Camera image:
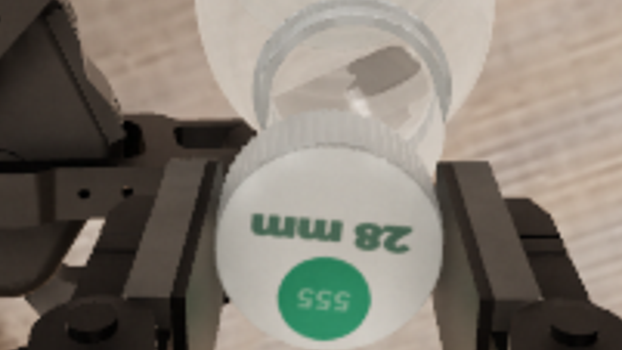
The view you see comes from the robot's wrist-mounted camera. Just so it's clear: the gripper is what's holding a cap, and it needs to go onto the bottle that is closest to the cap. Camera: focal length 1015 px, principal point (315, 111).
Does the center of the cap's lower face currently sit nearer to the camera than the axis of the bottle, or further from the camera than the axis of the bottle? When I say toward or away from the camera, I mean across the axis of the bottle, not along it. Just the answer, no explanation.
Further
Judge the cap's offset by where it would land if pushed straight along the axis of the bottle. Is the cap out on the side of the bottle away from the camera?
Yes
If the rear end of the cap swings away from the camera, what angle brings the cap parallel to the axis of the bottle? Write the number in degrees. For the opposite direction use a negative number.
+8
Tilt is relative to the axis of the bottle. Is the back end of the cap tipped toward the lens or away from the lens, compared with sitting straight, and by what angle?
Toward the lens, 8°
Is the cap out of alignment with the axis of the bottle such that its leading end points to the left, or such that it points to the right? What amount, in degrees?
1° left
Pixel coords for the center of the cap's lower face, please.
(328, 211)
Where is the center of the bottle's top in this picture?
(355, 139)
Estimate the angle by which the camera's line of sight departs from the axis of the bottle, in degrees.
27
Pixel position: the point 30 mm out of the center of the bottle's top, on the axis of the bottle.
(363, 252)
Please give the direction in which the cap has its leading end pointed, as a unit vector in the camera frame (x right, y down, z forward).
[0.00, -0.30, 0.95]
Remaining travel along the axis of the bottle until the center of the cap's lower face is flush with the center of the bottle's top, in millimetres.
7.4 mm
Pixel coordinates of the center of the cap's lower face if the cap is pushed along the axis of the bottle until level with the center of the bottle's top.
(327, 185)
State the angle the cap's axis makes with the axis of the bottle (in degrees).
8
